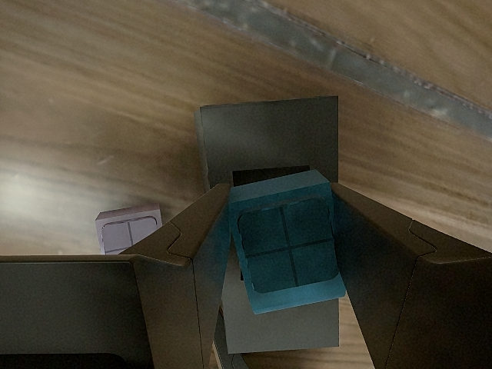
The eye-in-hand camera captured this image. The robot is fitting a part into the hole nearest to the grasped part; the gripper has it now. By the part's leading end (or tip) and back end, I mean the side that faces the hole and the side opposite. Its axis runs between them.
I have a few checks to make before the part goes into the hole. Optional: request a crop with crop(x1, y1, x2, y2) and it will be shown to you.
crop(150, 90, 380, 320)
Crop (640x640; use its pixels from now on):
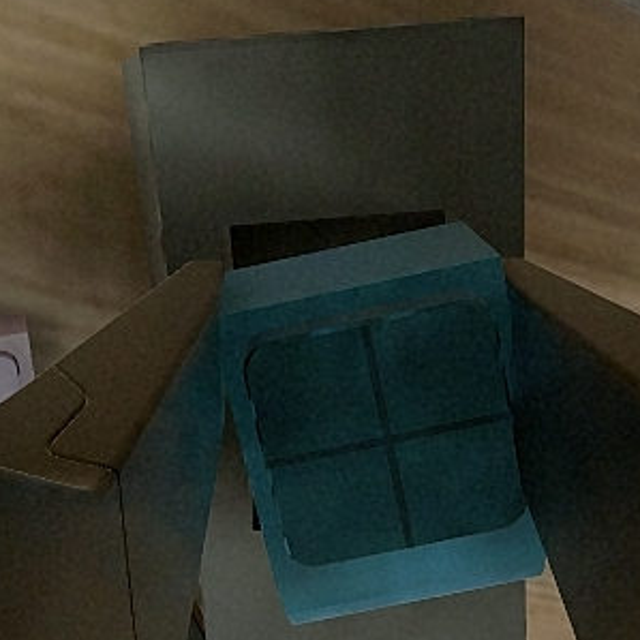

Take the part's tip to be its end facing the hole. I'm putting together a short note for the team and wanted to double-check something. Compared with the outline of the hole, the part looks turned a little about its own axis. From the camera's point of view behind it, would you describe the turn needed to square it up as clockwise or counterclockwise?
Clockwise

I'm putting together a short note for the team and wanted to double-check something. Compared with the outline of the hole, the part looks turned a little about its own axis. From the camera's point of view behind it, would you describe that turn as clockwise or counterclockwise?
Counterclockwise

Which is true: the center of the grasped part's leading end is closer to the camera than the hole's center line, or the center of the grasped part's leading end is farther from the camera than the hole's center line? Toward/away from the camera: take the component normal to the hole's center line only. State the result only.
Closer

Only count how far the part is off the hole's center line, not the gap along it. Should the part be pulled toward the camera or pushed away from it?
pushed

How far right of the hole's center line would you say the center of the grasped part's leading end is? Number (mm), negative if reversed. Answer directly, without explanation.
1.9

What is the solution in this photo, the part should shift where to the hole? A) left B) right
A

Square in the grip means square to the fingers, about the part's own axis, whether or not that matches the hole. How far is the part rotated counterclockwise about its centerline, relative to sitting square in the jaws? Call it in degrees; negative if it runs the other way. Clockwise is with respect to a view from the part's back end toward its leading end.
12.1
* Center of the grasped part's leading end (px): [374, 418]
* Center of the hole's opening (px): [351, 377]
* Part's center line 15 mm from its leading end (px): [390, 470]
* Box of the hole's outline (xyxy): [223, 207, 468, 530]
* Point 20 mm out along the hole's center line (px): [364, 435]
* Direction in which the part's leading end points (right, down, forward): [-0.01, -0.24, 0.97]

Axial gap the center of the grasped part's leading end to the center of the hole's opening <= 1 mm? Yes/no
No
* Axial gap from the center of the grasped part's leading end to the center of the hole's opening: 21.5 mm
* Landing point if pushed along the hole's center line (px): [359, 358]
